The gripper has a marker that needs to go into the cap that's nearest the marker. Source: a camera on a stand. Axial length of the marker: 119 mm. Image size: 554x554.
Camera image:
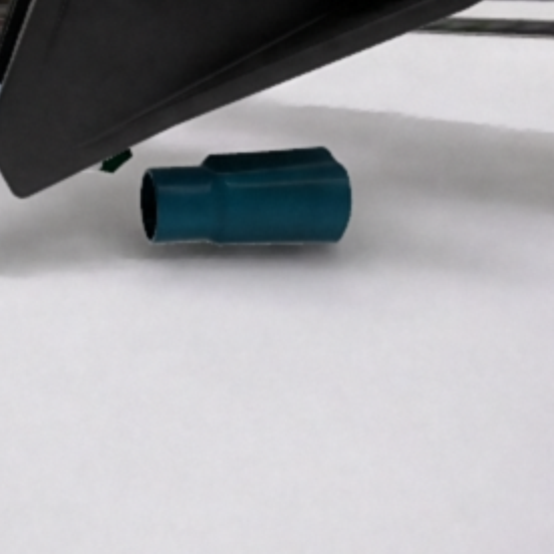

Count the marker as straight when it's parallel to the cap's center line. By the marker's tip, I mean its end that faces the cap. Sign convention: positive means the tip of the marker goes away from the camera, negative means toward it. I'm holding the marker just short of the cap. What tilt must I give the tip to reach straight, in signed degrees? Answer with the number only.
-8.3
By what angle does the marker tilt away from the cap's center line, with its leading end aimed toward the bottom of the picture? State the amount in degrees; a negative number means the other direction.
14.1
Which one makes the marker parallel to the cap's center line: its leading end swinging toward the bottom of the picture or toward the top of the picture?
up
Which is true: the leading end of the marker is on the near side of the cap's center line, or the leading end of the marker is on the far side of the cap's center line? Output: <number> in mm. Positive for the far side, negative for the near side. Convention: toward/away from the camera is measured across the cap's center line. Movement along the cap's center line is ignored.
-2.1
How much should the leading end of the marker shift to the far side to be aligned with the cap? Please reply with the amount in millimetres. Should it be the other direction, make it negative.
2.1
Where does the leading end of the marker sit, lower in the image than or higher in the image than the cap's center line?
higher
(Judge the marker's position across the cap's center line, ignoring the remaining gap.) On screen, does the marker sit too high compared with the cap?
Yes
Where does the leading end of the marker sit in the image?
(128, 157)
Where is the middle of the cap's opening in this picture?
(148, 206)
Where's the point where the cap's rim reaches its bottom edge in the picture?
(150, 240)
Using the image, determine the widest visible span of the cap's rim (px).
68 px
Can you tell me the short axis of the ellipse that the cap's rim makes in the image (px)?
15 px
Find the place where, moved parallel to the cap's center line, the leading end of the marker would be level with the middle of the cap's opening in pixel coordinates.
(148, 156)
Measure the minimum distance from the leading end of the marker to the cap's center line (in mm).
9.2 mm
